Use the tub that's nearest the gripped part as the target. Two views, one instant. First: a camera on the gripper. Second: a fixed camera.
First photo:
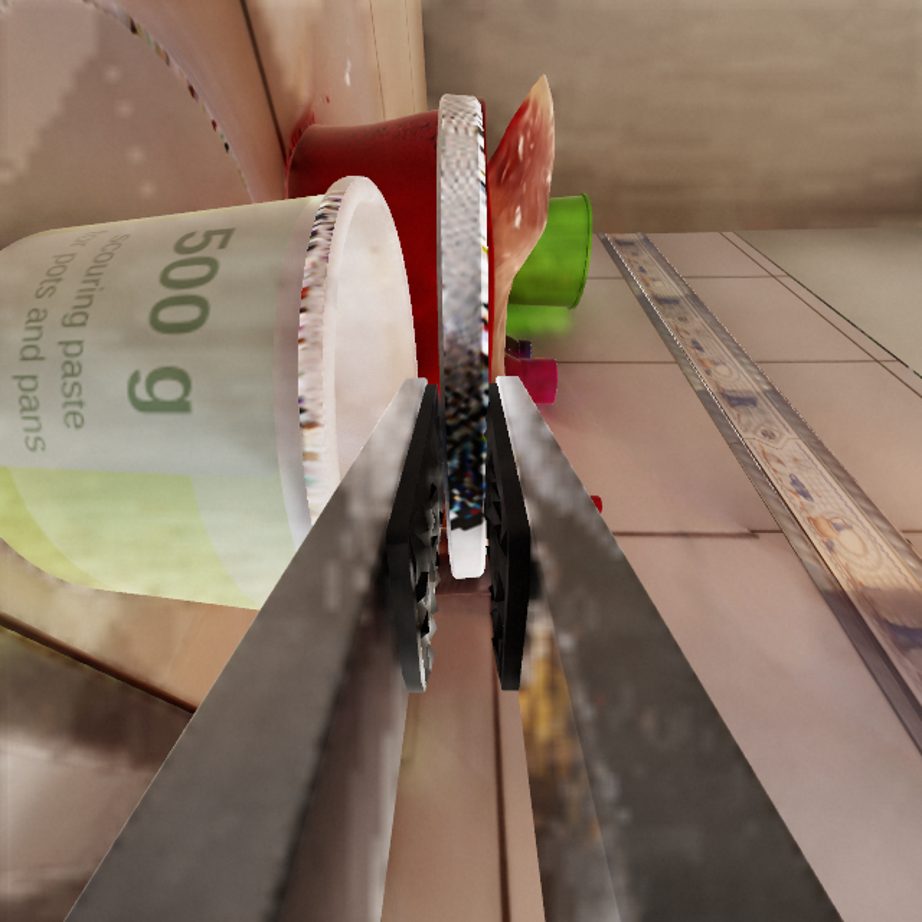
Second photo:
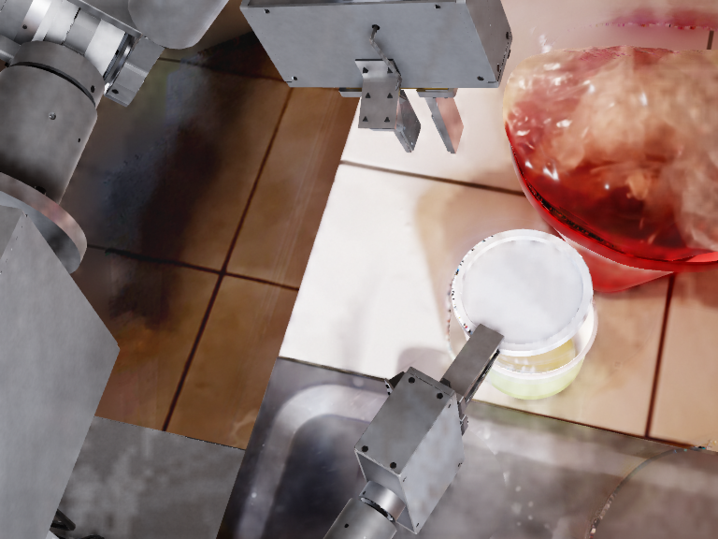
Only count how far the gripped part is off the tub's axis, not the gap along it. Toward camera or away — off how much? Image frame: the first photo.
4.9 mm away from the camera.
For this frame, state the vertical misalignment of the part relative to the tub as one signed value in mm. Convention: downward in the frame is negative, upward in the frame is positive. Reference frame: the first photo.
+16.0 mm
